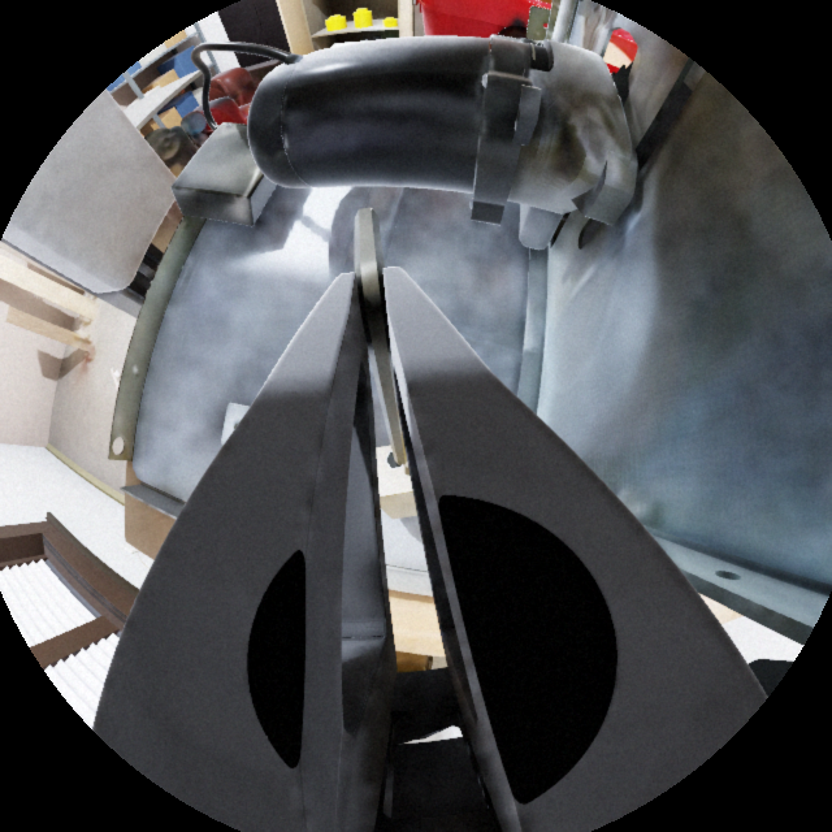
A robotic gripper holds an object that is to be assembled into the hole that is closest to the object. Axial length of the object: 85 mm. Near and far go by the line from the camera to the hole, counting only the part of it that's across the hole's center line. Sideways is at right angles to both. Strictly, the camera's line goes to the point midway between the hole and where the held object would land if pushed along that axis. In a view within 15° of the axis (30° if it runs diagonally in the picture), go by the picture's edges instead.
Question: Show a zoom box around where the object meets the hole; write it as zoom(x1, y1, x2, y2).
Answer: zoom(320, 370, 450, 500)
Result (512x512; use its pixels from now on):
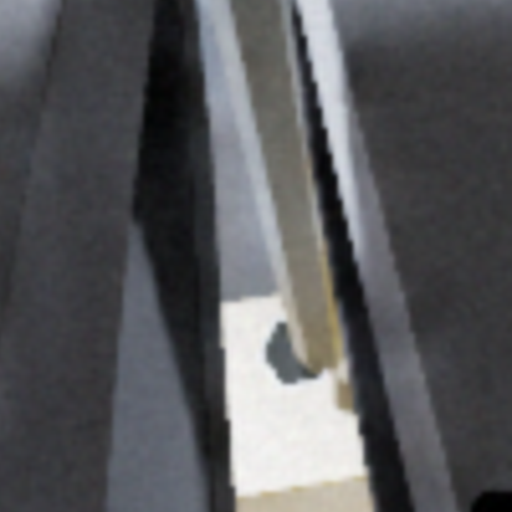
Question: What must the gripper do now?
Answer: Tilt the object's back end 4 degrees left and 3 degrees away from the camera, pivoting on its leading end. Move the object 2.2 mm left and 4.3 mm away from the camera. Then slide it straight in.
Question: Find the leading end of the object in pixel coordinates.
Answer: [321, 350]
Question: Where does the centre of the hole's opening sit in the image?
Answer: [297, 350]
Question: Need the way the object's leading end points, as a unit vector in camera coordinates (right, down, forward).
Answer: [0.02, 0.47, 0.88]
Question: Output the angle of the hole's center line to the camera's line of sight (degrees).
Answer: 24
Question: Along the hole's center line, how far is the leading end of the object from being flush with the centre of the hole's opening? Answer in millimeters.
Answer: 7.2 mm
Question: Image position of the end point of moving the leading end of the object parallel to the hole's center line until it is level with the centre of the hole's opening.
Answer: [332, 375]
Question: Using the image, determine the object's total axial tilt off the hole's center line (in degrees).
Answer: 6
